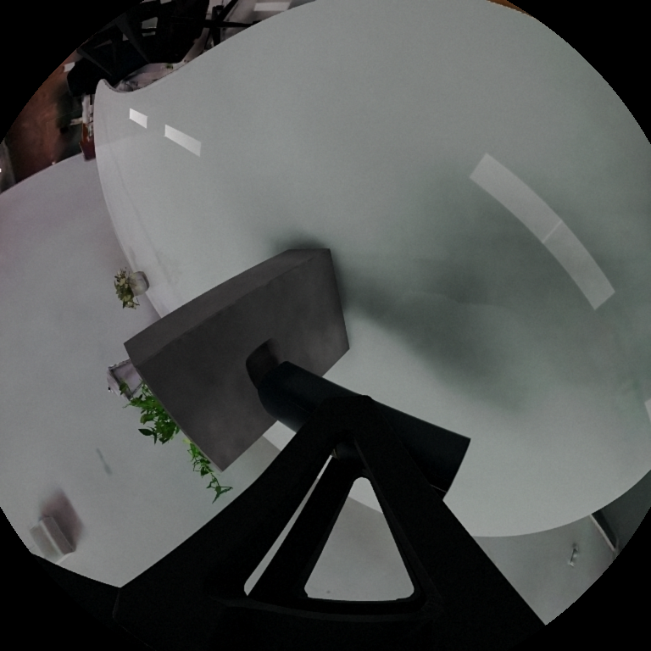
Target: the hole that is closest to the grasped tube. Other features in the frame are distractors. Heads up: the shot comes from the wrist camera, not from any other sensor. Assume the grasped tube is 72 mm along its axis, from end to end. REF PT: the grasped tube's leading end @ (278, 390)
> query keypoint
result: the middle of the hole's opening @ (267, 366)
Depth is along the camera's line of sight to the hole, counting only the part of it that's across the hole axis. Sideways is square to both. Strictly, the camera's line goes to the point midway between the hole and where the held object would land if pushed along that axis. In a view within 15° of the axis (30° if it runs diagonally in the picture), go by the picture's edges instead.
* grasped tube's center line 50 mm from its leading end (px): (388, 449)
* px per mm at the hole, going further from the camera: 1.7
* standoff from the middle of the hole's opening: 0.0131 m
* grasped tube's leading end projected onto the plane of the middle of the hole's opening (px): (259, 379)
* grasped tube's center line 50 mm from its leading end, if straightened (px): (390, 443)

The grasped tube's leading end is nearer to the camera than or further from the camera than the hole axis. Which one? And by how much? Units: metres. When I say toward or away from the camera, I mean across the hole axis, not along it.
nearer, 0.0006 m
